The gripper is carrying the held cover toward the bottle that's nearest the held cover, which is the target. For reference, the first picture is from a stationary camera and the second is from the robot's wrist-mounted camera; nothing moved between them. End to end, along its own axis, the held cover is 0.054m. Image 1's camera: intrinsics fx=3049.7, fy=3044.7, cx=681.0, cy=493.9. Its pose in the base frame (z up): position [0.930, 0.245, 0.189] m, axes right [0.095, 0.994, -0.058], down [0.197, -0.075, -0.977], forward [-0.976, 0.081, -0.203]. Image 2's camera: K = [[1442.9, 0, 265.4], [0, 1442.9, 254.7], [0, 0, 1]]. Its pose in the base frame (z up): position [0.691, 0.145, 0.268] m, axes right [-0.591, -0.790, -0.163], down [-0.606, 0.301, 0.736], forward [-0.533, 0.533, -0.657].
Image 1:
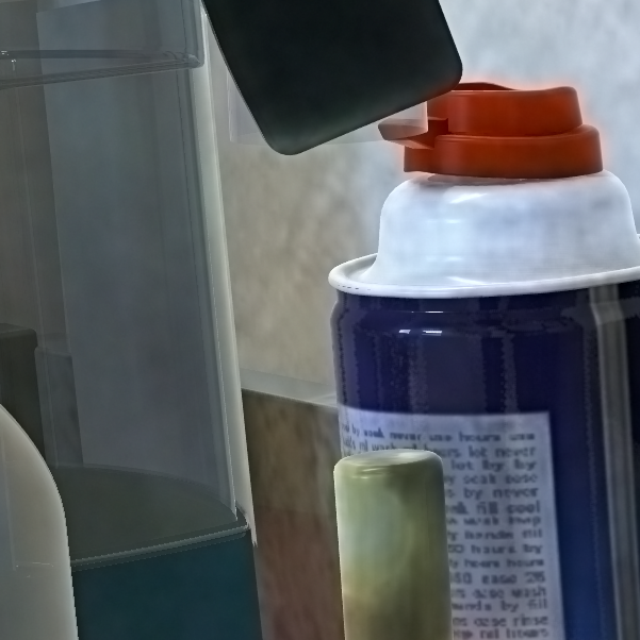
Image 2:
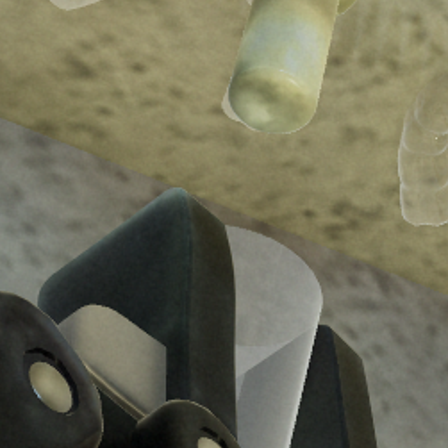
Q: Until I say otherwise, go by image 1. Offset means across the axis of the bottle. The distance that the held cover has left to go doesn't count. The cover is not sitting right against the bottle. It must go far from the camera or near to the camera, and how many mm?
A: Far from the camera, by 2.5 mm.

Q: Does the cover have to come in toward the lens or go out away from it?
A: out

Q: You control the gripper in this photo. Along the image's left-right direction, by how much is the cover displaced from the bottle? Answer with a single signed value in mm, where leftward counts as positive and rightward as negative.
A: +3.5 mm

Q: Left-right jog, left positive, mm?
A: -3.5 mm

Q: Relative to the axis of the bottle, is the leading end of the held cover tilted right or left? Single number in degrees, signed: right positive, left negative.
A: -1
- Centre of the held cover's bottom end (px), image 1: [329, 135]
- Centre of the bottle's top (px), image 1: [387, 457]
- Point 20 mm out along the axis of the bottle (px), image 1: [373, 276]
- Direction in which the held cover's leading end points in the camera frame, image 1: [0.04, 0.98, 0.21]
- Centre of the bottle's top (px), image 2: [270, 104]
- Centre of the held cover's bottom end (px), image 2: [230, 287]
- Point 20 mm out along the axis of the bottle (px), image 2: [244, 212]
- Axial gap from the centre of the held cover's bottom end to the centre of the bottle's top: 35.8 mm
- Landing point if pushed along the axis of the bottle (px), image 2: [279, 82]
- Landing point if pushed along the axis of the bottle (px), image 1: [355, 464]
